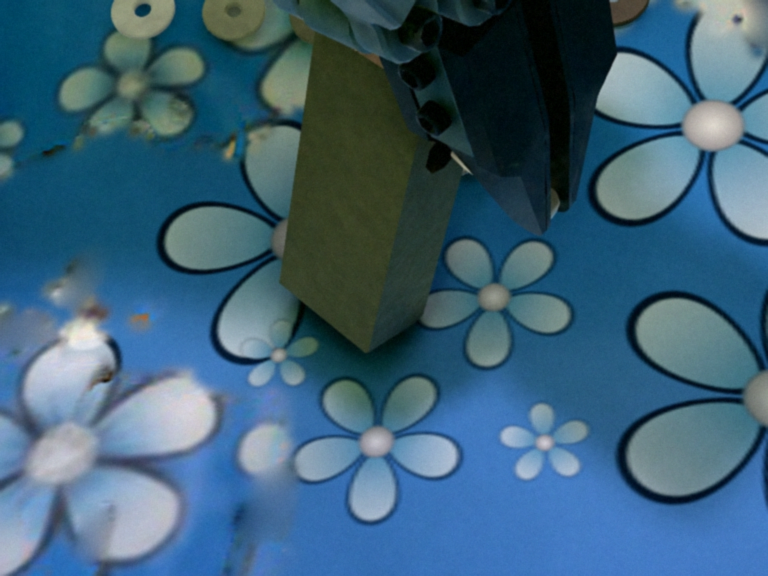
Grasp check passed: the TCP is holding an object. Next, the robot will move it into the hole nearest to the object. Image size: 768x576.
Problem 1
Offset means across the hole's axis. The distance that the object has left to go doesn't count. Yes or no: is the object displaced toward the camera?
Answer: No
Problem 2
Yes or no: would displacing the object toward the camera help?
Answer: Yes
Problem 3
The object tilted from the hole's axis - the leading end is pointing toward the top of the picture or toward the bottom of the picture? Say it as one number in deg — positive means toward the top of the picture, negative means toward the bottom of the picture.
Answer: 0
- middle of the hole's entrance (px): (443, 151)
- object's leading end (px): (456, 149)
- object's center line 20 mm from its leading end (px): (537, 202)
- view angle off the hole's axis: 63°
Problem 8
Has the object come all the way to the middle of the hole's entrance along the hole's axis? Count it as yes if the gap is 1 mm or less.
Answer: yes
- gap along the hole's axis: 0 mm
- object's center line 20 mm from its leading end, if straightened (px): (536, 202)
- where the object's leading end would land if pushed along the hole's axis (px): (455, 149)
